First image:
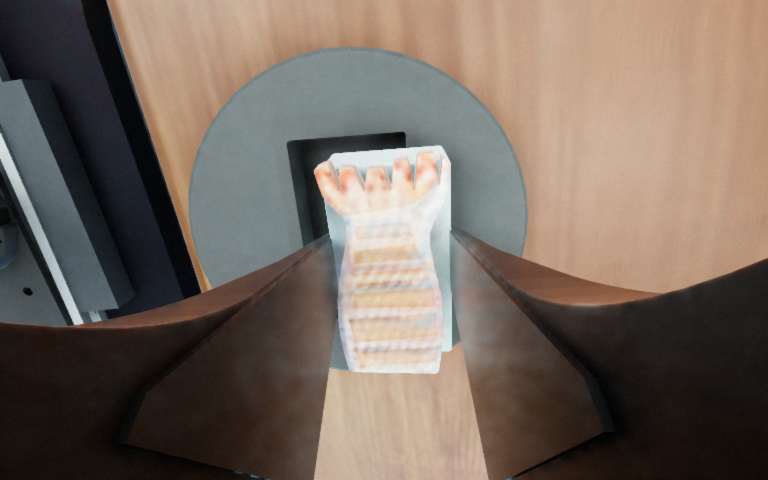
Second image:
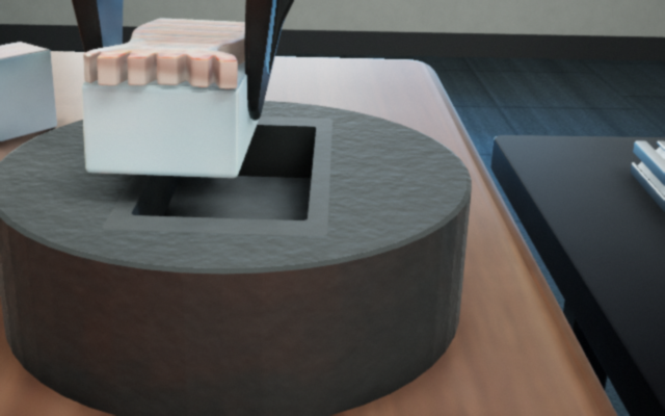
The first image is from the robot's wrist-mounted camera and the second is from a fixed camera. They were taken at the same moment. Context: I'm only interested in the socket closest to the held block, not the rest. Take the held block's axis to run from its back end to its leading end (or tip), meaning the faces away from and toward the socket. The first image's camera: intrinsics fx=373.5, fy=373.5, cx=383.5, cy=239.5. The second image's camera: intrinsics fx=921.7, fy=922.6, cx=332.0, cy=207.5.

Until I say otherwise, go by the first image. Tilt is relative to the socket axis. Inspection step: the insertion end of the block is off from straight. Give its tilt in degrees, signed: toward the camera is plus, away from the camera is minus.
5°

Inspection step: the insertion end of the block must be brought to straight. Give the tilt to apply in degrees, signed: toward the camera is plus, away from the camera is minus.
-5°

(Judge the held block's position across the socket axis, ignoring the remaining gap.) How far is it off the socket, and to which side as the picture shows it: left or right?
14.2 mm to the right
